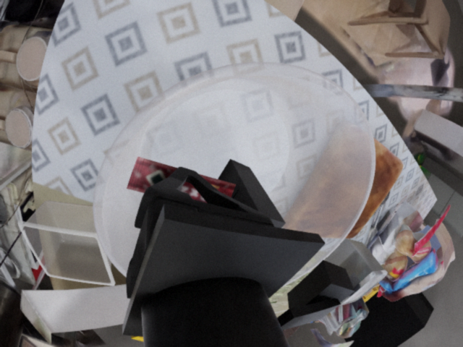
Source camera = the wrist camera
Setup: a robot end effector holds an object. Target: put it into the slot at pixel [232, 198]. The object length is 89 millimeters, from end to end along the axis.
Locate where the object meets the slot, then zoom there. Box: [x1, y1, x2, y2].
[80, 90, 260, 270]
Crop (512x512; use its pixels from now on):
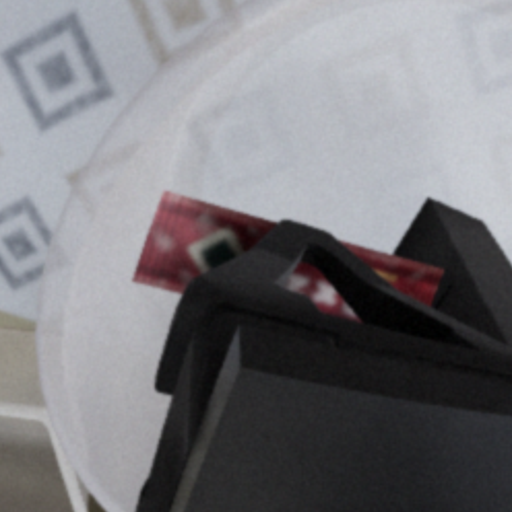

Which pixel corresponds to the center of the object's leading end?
[429, 308]

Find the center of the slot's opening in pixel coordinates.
[434, 310]

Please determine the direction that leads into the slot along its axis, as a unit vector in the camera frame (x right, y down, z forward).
[0.82, 0.34, 0.45]

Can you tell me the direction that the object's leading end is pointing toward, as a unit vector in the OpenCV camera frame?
[0.84, 0.25, 0.49]

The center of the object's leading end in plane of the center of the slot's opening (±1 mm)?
No

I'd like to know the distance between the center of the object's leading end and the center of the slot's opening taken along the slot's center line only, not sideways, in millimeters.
8.0

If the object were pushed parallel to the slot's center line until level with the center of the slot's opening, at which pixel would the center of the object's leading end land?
[450, 315]

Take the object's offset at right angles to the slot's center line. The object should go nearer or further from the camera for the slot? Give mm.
Further, 10.9 mm.

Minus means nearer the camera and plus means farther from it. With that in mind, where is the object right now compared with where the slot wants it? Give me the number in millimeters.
-10.9 mm

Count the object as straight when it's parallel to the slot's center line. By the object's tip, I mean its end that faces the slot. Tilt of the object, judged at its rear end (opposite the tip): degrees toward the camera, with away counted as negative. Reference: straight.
1.7°

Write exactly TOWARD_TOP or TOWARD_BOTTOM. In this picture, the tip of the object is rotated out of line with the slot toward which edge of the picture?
TOWARD_TOP
